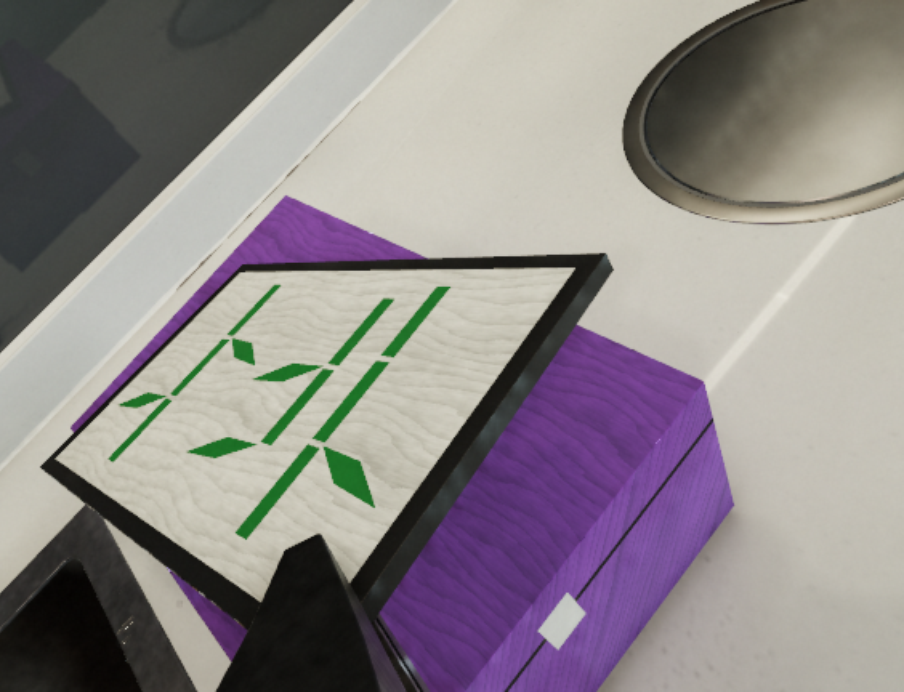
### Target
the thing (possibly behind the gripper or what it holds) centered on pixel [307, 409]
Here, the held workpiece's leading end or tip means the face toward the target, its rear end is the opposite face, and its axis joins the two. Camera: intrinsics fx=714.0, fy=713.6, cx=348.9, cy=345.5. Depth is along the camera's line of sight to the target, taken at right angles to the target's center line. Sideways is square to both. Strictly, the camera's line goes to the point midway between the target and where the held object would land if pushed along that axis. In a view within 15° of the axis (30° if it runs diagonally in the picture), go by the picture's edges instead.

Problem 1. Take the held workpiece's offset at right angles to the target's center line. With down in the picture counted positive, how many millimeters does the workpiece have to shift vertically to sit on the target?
-5 mm
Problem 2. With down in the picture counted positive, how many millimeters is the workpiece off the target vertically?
5 mm
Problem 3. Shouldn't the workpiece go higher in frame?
Yes
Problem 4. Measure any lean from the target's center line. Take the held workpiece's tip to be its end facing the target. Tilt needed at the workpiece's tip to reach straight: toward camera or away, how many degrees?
Away, 15°
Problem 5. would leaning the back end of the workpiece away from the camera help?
no
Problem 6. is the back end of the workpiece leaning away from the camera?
yes
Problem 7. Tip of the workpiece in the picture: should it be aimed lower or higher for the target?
higher
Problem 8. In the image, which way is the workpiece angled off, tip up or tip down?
Tip down
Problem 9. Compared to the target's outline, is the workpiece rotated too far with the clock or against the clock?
against
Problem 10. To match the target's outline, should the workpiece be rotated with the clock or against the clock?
with
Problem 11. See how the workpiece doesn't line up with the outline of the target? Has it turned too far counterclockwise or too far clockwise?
counterclockwise
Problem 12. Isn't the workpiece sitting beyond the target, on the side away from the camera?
No
